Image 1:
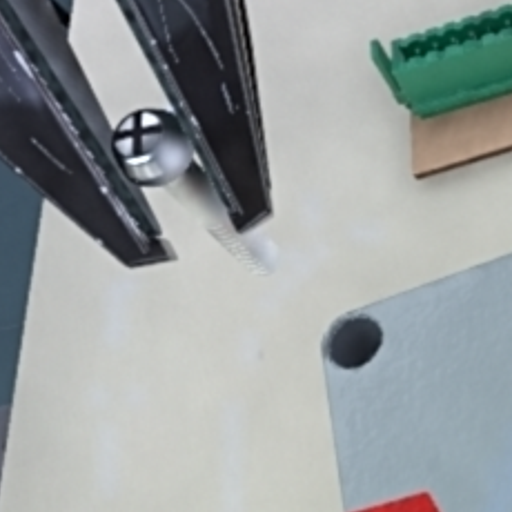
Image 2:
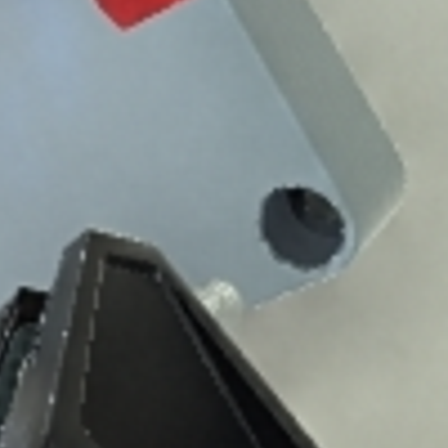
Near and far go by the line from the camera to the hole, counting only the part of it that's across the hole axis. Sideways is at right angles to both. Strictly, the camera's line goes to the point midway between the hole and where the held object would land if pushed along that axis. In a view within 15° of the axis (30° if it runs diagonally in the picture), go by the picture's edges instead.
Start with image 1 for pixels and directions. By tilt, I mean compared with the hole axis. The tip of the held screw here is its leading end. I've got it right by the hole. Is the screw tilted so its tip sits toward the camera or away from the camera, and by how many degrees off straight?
Tip away from the camera, 9°
